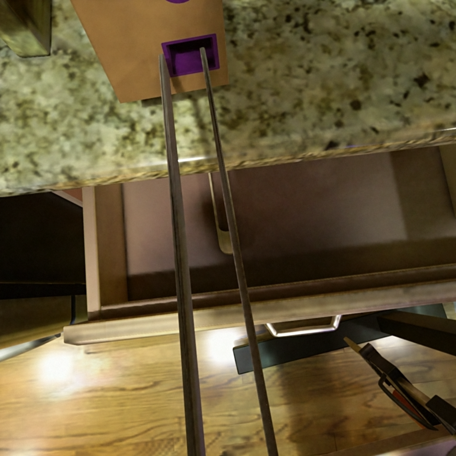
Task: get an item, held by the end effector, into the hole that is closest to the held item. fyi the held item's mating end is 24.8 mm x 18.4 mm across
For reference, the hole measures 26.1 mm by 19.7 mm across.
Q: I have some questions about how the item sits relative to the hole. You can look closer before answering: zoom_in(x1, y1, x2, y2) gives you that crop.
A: zoom_in(100, 0, 320, 220)
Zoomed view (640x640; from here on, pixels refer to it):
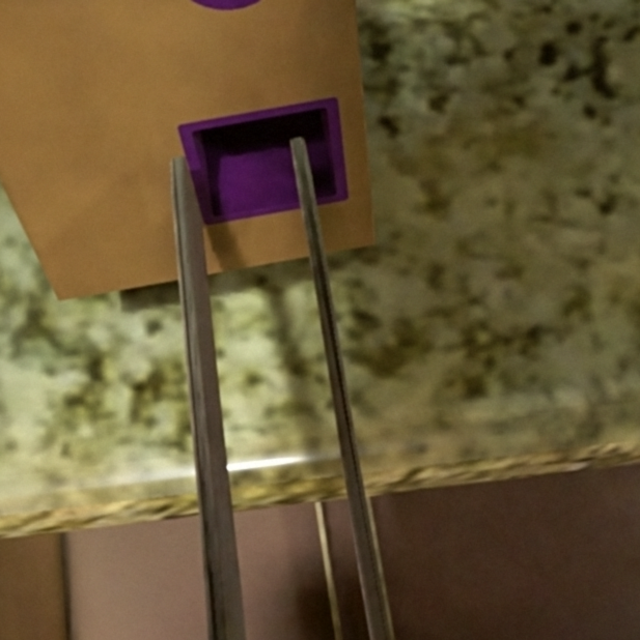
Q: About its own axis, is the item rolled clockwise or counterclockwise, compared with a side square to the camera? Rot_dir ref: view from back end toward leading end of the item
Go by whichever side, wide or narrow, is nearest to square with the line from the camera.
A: counterclockwise
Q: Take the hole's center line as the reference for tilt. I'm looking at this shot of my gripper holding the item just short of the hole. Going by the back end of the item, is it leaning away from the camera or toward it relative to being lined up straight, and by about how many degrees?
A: Toward the camera, 5°
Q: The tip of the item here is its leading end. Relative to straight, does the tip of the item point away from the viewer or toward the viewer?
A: away
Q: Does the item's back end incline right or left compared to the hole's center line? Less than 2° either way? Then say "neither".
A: neither
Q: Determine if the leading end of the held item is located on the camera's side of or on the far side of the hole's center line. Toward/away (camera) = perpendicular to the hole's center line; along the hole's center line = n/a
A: camera's side
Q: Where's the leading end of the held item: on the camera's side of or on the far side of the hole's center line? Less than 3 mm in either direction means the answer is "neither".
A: camera's side
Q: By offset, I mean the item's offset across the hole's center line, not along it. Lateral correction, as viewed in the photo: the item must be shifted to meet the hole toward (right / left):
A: Right
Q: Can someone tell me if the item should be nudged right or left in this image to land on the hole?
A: It should be nudged right.
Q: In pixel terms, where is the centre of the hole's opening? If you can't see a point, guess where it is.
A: (267, 164)
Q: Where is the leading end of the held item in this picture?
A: (244, 183)
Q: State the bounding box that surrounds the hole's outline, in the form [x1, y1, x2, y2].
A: [191, 107, 337, 217]
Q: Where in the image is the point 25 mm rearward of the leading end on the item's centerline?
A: (256, 271)
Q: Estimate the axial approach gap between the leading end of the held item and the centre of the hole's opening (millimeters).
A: 10
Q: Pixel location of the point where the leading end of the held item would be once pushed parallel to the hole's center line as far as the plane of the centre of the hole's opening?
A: (239, 147)
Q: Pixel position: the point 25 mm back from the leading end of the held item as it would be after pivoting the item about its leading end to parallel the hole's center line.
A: (260, 279)
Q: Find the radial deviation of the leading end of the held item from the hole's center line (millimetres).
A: 7
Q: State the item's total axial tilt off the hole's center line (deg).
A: 5
